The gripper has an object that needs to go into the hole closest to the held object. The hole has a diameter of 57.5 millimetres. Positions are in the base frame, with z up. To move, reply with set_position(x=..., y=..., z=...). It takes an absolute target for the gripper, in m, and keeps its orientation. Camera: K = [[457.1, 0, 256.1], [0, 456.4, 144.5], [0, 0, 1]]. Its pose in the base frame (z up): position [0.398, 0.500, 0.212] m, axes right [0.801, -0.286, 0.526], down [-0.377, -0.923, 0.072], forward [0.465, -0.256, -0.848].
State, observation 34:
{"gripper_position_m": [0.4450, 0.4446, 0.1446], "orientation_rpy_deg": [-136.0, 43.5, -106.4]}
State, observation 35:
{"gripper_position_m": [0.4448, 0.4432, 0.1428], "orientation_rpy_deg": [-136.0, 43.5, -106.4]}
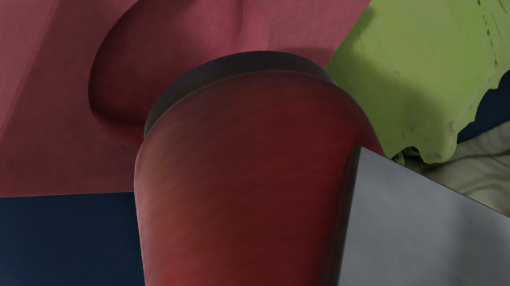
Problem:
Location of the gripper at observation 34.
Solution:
[0.4450, 0.4446, 0.1446]
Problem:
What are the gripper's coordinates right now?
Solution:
[0.4448, 0.4432, 0.1428]
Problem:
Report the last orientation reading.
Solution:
[-136.0, 43.5, -106.4]
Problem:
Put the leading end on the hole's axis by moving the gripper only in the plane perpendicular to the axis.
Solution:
set_position(x=0.4436, y=0.4437, z=0.1432)
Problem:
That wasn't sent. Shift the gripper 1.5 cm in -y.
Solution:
set_position(x=0.4448, y=0.4282, z=0.1428)
